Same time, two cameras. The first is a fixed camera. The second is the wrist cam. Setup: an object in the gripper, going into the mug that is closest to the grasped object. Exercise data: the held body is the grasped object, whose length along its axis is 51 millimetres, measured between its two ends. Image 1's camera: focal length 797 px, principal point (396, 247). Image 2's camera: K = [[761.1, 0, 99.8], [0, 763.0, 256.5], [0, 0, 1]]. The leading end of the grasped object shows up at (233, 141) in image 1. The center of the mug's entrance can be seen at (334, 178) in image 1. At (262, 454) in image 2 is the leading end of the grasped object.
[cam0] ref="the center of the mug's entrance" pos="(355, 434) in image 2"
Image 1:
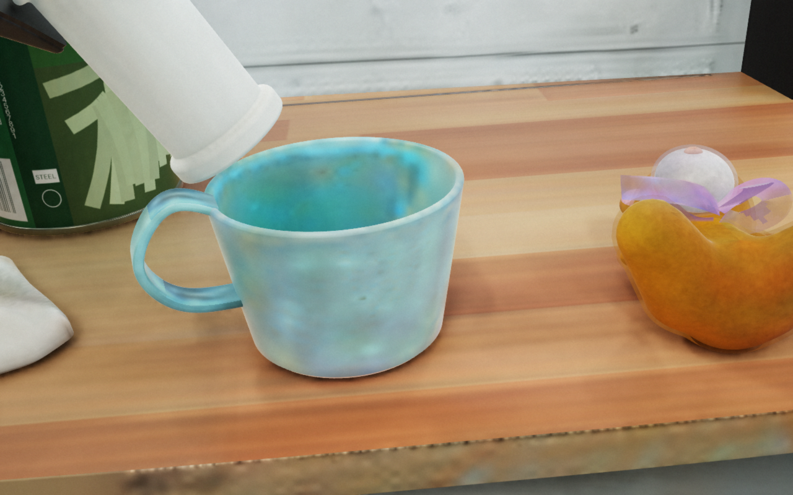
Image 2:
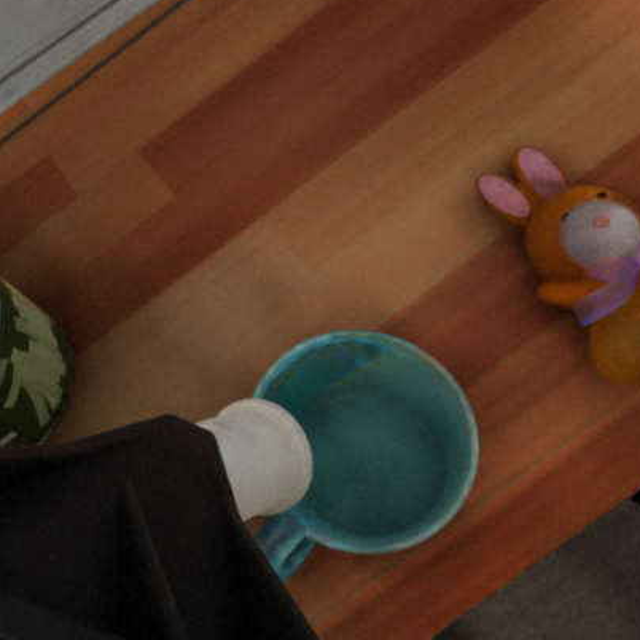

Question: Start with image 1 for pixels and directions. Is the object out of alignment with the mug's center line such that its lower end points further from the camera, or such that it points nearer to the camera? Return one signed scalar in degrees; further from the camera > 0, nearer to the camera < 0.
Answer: +3
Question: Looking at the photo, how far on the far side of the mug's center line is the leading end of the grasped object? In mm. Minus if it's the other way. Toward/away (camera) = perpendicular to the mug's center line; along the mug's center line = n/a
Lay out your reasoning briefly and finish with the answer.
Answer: Image 1: lower end at (233, 141), mug at (334, 178)
Image 2: lower end at (262, 454), mug at (355, 434)
Let g be the gap along the axis, d the offset away from image 1's camera, and s the offset to the right in image 1
s ≈ -21.8 mm
In image 1 it looks 10.5 mm out along the axis: 0.93 g + 0.36 d + 0.02 s = 10.5
In image 2 it looks 2.6 mm out along the axis: 0.22 g + 0.9 d + 0.38 s = 2.6
Solving: g = 7.8 mm, d = 10.2 mm
=> +10.2
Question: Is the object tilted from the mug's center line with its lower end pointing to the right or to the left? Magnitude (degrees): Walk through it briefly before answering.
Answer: Lower end at (233, 141)
30 mm back along its center line: (142, 35)
If it were straight, that would be at (212, 8)
The difference has a component of 73.7 px to the left
At about 4.79 px/mm, that's 73.7 / 4.79 = 15.4 mm
Its top leans asin(15.4 / 30) = 31° that way, so its lower end points to the right
=> 31 deg right
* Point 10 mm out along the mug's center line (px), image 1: (330, 136)
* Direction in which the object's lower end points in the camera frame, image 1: [0.54, 0.69, 0.48]
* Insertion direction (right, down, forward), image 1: [0.05, 0.89, 0.45]
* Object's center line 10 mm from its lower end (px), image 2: (241, 462)
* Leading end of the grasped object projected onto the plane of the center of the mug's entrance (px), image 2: (267, 460)
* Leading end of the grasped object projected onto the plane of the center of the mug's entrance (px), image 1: (238, 173)
